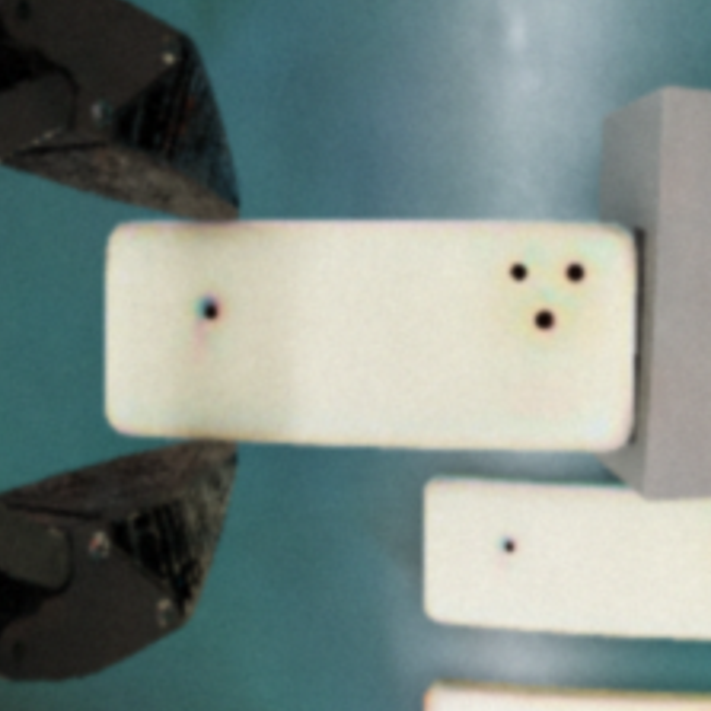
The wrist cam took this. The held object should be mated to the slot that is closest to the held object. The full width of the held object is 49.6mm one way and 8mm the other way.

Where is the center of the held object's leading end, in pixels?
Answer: (634, 337)

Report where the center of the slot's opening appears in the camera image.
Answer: (634, 338)

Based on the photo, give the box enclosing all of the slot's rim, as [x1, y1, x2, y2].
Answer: [623, 227, 646, 450]

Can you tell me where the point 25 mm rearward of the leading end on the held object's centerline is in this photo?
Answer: (519, 335)

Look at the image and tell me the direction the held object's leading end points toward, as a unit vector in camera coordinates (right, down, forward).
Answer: [1.00, 0.01, 0.02]

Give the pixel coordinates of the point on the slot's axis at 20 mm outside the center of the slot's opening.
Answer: (549, 336)

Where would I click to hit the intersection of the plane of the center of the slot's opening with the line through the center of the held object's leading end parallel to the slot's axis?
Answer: (645, 337)

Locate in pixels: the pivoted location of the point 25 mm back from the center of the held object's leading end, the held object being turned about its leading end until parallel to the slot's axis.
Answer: (522, 335)

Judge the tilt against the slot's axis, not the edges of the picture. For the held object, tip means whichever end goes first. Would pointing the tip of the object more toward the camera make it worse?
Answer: Yes

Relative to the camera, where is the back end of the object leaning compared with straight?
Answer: Away from the camera

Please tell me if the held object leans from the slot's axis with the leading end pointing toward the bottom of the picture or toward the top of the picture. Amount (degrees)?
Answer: 0 deg

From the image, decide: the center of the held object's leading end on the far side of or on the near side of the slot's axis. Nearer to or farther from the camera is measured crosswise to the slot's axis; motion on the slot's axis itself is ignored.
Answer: Near side

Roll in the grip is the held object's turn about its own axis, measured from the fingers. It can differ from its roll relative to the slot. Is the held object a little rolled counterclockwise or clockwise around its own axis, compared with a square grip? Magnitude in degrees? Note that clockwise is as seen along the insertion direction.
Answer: 0 deg

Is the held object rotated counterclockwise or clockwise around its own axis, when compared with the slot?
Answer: Counterclockwise
